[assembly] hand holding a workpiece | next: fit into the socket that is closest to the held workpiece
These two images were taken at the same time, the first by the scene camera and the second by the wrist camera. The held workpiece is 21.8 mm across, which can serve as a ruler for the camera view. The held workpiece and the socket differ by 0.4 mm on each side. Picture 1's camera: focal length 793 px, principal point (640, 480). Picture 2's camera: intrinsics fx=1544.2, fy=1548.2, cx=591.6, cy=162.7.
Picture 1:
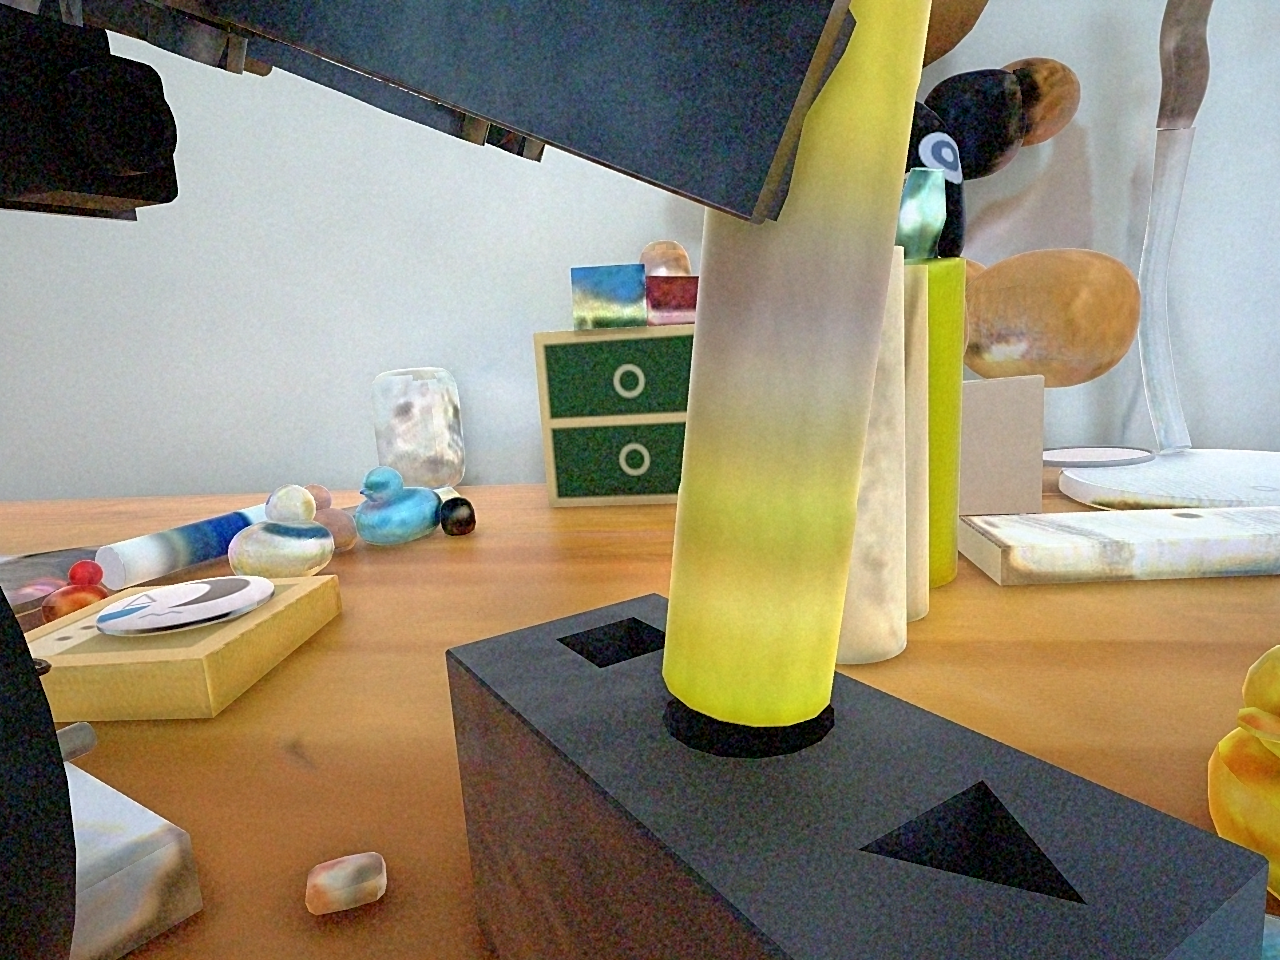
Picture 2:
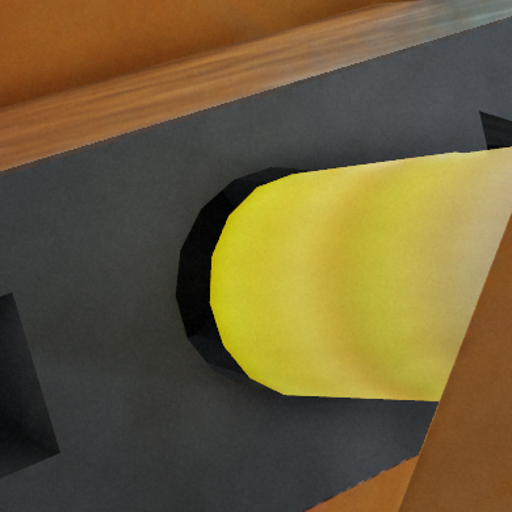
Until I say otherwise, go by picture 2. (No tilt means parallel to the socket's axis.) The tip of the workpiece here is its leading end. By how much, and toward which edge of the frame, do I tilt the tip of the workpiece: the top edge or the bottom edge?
8° toward the top edge
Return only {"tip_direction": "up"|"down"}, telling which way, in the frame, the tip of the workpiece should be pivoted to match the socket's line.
{"tip_direction": "up"}
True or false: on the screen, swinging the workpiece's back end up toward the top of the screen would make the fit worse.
True
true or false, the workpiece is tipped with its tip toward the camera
true
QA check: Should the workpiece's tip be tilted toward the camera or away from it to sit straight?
The tip should be tilted 4° away from the camera.
